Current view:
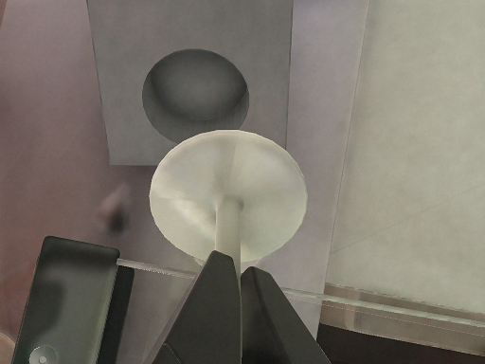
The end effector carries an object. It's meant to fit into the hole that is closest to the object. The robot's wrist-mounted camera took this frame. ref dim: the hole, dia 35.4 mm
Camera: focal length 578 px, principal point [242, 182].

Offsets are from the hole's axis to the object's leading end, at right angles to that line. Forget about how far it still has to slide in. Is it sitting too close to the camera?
Yes
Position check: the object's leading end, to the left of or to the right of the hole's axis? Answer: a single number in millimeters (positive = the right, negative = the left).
+11.1
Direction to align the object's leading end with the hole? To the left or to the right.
Left
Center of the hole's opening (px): [195, 100]
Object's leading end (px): [228, 198]
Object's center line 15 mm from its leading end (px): [227, 239]
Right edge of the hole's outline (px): [249, 105]
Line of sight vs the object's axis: 34°
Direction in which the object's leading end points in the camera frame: [-0.01, -0.54, 0.84]
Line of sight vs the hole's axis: 25°
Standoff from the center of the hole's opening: 69.0 mm
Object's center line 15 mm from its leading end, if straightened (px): [227, 240]
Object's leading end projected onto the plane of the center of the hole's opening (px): [232, 78]
